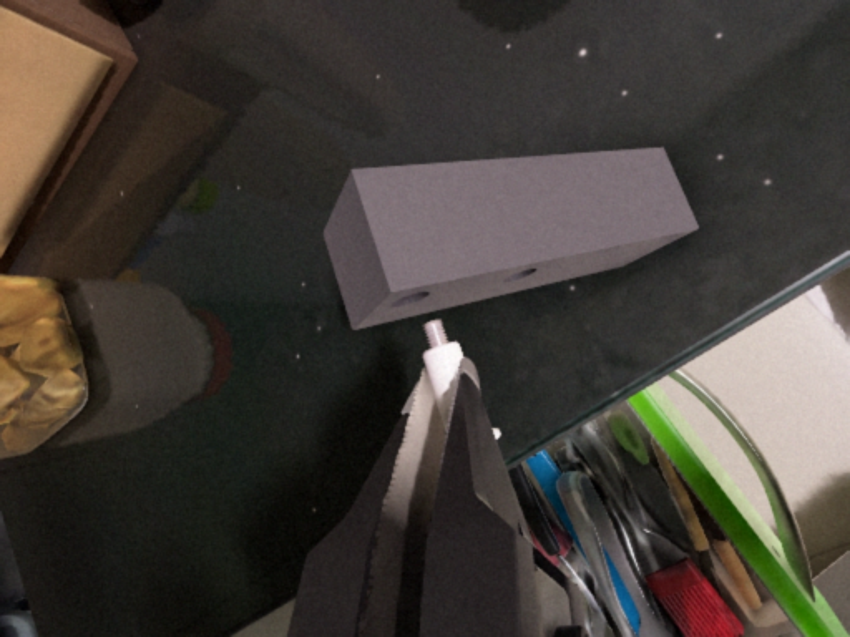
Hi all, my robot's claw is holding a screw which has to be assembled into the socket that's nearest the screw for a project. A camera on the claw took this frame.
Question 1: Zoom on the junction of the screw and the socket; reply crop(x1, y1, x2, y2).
crop(340, 240, 530, 430)
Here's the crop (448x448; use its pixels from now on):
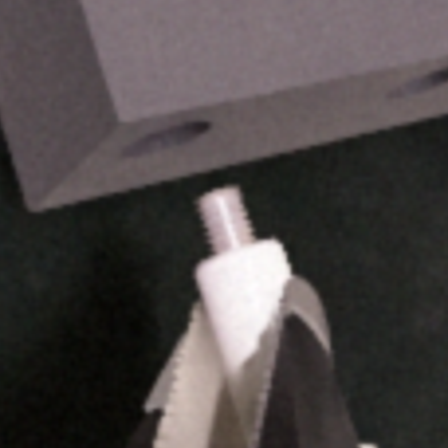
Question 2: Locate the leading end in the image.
(215, 191)
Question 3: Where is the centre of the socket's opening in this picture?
(165, 140)
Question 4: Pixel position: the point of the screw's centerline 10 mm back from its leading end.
(255, 313)
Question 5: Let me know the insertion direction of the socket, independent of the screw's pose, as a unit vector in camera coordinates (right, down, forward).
[-0.31, -0.94, 0.16]
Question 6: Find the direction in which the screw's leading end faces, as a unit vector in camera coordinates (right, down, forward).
[-0.31, -0.94, 0.14]
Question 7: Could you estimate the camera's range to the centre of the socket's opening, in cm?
9.5 cm
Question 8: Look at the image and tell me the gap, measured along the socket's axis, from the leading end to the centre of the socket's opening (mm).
6.8
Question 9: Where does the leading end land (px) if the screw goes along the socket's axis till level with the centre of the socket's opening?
(188, 110)
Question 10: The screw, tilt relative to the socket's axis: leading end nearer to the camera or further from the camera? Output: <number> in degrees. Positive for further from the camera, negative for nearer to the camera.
-1
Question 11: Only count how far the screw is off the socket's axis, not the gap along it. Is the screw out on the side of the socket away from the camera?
No
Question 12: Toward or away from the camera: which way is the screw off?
Toward the camera
